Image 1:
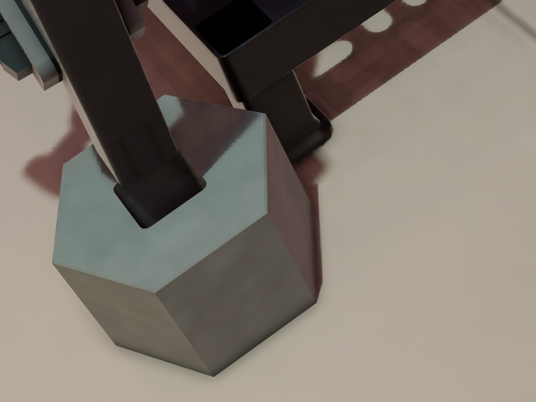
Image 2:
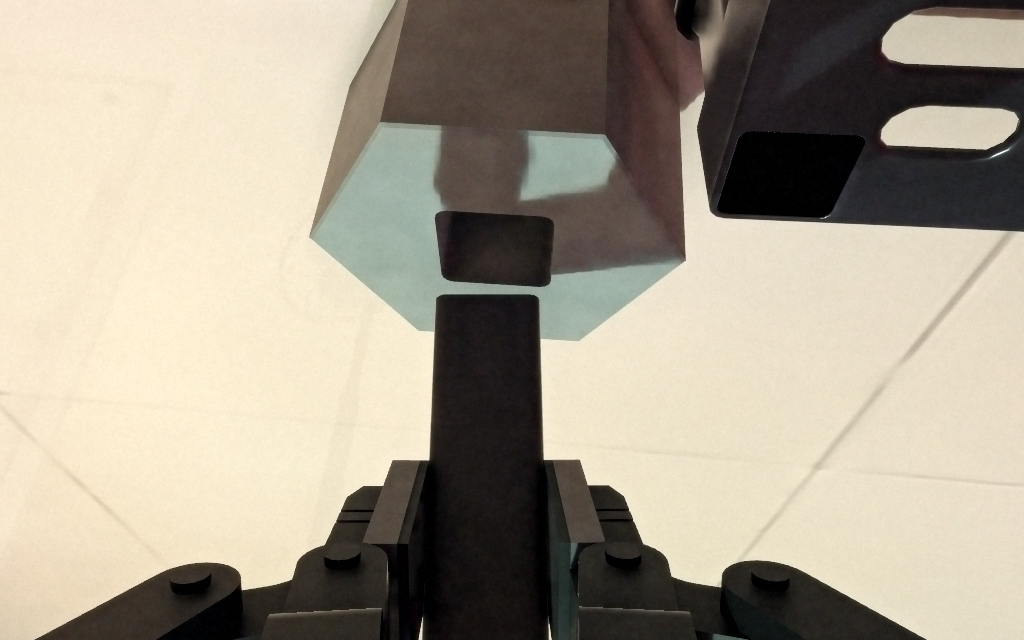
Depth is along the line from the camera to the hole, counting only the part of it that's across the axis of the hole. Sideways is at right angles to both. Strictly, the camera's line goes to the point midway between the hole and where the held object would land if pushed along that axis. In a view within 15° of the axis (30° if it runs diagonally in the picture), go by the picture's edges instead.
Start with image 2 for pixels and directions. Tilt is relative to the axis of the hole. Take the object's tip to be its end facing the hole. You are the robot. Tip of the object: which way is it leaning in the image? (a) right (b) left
b

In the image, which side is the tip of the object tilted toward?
Left

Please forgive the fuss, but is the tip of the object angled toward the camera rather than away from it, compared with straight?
Yes
